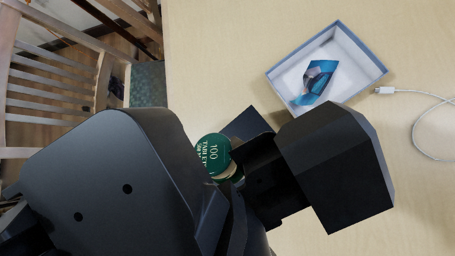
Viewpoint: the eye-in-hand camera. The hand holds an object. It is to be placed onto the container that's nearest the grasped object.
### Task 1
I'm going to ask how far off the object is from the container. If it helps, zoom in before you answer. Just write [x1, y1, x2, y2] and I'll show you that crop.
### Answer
[170, 110, 270, 210]
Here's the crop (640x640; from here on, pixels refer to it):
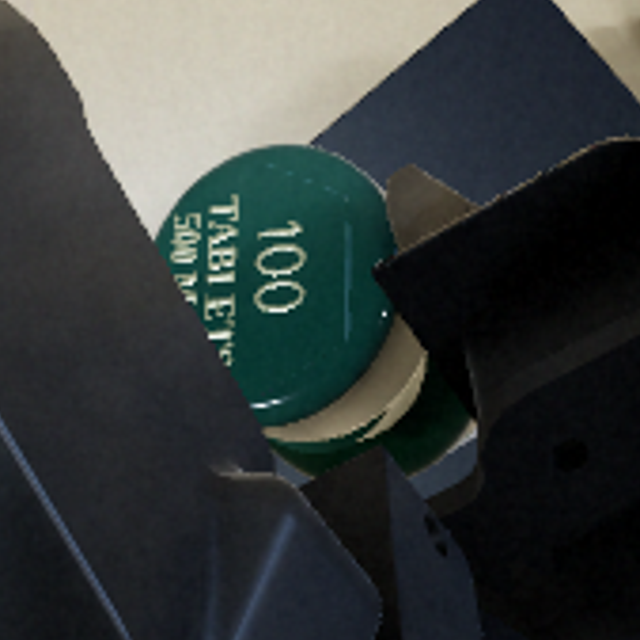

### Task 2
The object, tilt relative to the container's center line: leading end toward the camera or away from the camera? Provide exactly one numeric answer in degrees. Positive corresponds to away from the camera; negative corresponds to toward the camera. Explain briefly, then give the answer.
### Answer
Leading end at (314, 306)
10 mm back along its center line: (285, 290)
If it were straight, that would be at (292, 308)
The difference has a component of 5.2 px away from the camera
At about 6.69 px/mm, that's 5.2 / 6.69 = 0.8 mm
Its rear end leans asin(0.8 / 10) = 5° that way, so its leading end points toward the camera
So: -5

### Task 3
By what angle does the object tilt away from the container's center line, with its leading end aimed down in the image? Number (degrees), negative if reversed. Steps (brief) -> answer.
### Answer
Leading end at (314, 306)
10 mm back along its center line: (285, 290)
If it were straight, that would be at (292, 308)
The difference has a component of 18.2 px up in the image
At about 7.15 px/mm, that's 18.2 / 7.15 = 2.5 mm
Its rear end leans asin(2.5 / 10) = 14° that way, so its leading end points down in the image
So: 14

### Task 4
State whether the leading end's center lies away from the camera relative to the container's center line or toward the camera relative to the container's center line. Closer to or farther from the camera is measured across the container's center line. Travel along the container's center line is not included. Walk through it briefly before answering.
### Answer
Leading end at (314, 306), container at (313, 360)
Gap along the axis ≈ 31.2 mm
Pushed straight on, it lands at (370, 301)
Its miss has a component of 65.2 px toward the camera
Scale that way ≈ 5.56 px/mm
Offset = 65.2 / 5.56 = 11.7 mm
So: toward

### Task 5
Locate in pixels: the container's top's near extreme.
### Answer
(399, 348)

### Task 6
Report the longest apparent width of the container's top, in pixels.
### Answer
184 px

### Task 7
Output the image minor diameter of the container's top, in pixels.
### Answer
170 px

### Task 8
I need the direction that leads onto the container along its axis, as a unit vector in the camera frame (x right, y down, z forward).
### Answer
[0.27, 0.11, 0.96]

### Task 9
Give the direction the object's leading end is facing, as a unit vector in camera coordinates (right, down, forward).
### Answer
[0.37, 0.34, 0.86]

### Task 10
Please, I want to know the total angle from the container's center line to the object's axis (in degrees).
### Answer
15°
